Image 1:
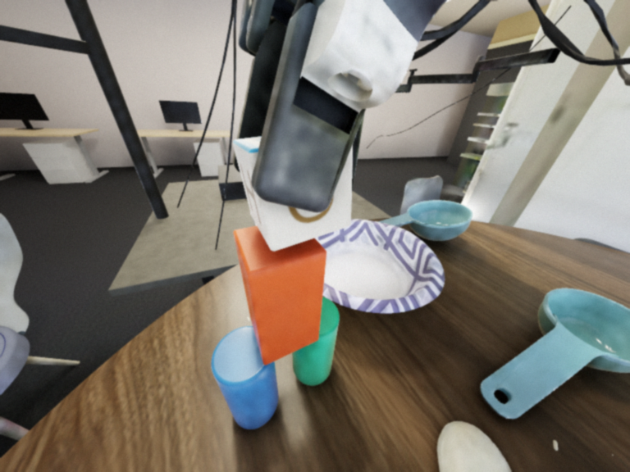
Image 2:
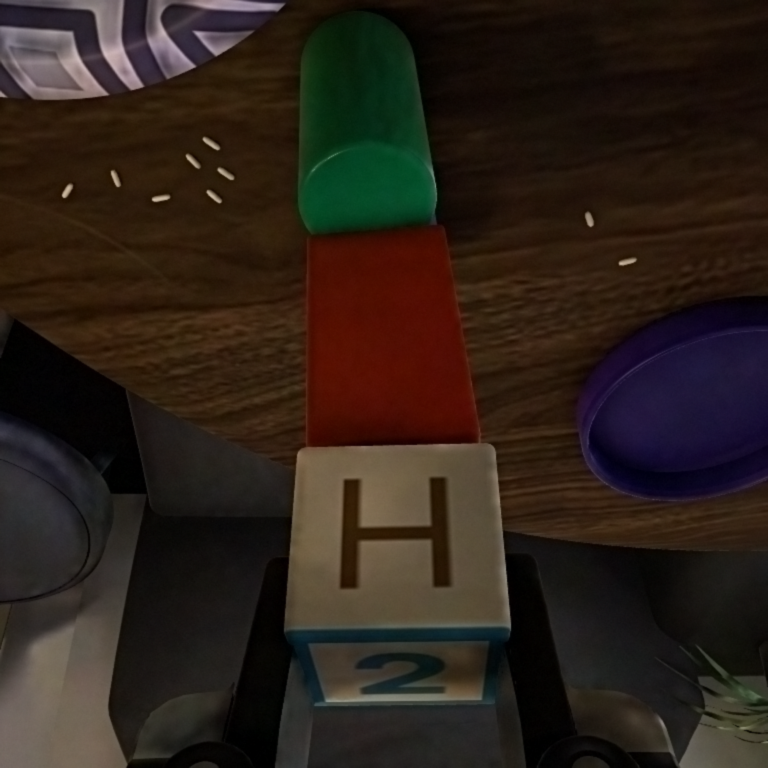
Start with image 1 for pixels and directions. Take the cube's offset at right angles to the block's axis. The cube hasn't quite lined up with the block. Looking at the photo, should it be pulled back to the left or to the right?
It should be pulled back to the left.

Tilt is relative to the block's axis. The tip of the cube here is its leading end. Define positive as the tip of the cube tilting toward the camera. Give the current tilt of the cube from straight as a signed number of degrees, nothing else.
1.7

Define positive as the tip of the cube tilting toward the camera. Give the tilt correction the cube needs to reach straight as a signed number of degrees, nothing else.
-1.7

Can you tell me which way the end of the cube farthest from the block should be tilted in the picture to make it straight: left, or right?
Right

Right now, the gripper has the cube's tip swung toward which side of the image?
Right

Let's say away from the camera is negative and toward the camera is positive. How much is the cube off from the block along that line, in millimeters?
-2.8 mm

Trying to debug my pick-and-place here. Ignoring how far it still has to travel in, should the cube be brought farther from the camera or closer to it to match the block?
Closer

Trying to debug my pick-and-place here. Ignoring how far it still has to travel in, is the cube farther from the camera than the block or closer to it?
Farther
